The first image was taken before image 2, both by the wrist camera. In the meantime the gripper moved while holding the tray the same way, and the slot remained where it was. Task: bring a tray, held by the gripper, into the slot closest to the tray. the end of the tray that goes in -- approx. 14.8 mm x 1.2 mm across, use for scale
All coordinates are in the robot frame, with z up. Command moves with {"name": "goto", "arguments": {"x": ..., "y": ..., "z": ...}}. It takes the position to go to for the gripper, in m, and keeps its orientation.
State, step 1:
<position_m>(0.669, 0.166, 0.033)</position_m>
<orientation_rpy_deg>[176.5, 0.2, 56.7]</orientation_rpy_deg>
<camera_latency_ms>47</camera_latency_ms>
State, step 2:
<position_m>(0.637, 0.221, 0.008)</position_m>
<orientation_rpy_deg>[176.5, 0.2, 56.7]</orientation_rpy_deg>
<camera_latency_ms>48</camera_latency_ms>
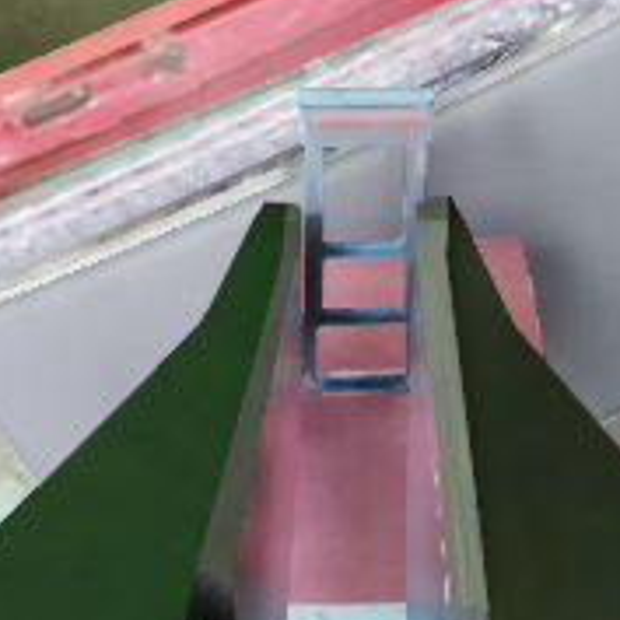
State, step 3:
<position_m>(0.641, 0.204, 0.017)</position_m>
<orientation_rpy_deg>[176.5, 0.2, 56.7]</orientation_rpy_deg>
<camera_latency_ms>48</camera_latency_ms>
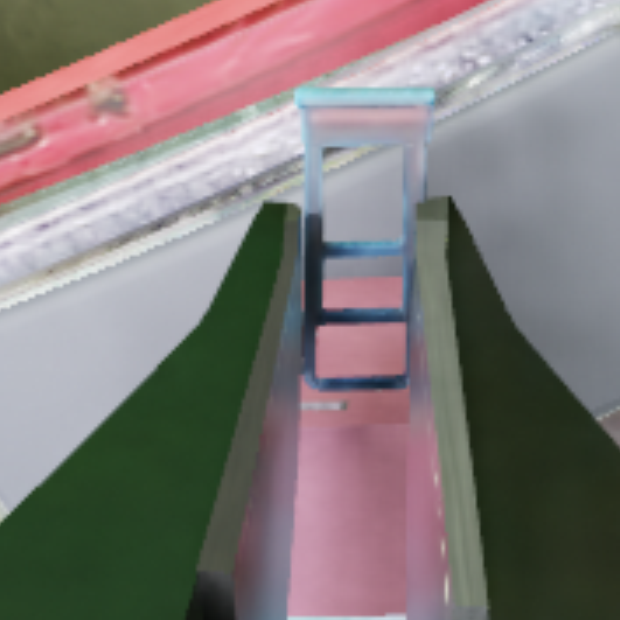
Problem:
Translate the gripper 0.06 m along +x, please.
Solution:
{"name": "goto", "arguments": {"x": 0.701, "y": 0.204, "z": 0.017}}
